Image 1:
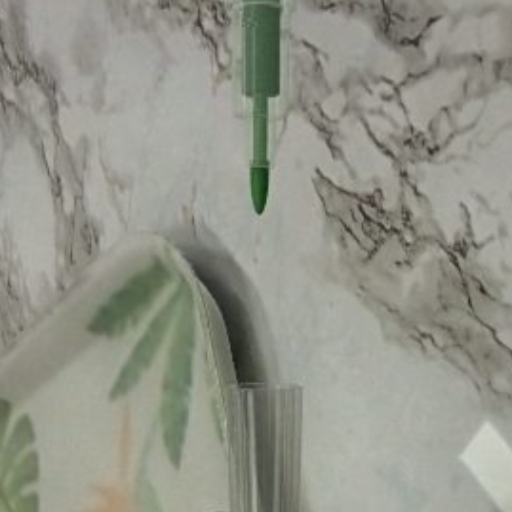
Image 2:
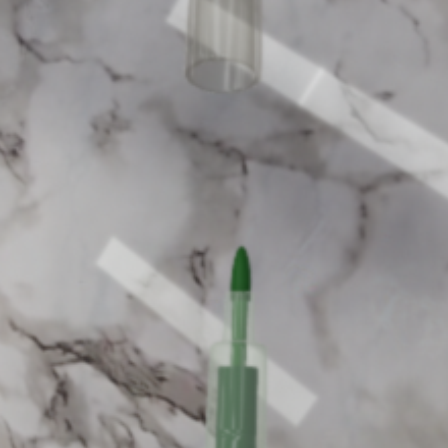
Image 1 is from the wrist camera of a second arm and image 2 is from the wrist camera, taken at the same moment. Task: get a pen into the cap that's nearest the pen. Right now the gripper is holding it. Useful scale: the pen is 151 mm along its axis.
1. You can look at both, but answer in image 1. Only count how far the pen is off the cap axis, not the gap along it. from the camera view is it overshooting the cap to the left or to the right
to the left
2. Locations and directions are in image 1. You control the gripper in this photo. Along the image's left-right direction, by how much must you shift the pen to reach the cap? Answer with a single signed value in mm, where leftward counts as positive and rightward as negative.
-0.7 mm
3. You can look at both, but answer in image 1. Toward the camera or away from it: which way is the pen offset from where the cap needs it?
Away
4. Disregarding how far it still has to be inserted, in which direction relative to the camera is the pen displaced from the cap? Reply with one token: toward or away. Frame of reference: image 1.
away
